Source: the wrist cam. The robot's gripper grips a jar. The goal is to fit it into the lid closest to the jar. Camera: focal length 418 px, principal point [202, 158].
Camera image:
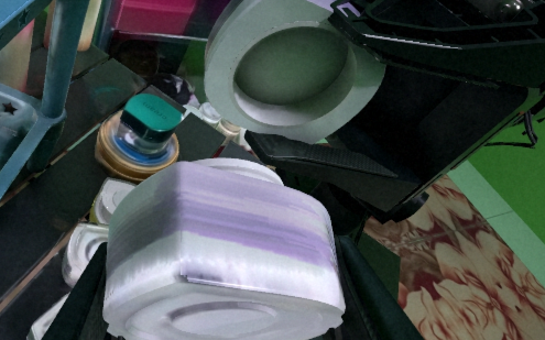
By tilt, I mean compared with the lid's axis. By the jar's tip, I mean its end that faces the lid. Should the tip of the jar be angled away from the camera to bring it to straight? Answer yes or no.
yes
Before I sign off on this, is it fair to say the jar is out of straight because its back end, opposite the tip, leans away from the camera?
Yes
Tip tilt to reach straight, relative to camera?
6° away from the camera.
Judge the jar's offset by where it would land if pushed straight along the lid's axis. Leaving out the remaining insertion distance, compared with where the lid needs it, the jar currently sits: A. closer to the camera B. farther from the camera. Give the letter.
B
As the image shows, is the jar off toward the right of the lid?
No
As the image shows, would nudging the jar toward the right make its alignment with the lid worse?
No
